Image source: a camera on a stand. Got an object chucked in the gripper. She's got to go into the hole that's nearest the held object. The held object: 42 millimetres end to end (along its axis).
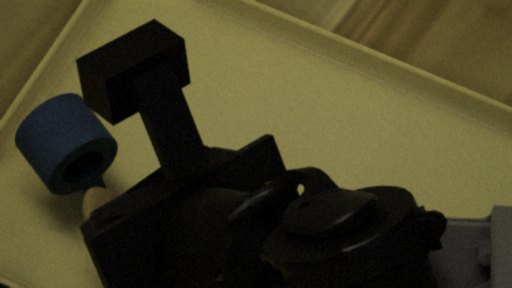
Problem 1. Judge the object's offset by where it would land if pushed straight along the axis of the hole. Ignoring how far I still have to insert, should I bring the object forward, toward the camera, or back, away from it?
I should bring it forward.
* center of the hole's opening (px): [83, 166]
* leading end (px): [90, 189]
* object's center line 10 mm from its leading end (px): [99, 204]
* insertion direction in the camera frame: [-0.58, -0.70, 0.41]
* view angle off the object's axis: 65°
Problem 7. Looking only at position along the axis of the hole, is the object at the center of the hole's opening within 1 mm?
no
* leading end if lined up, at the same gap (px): [95, 182]
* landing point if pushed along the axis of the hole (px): [78, 173]
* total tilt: 5°
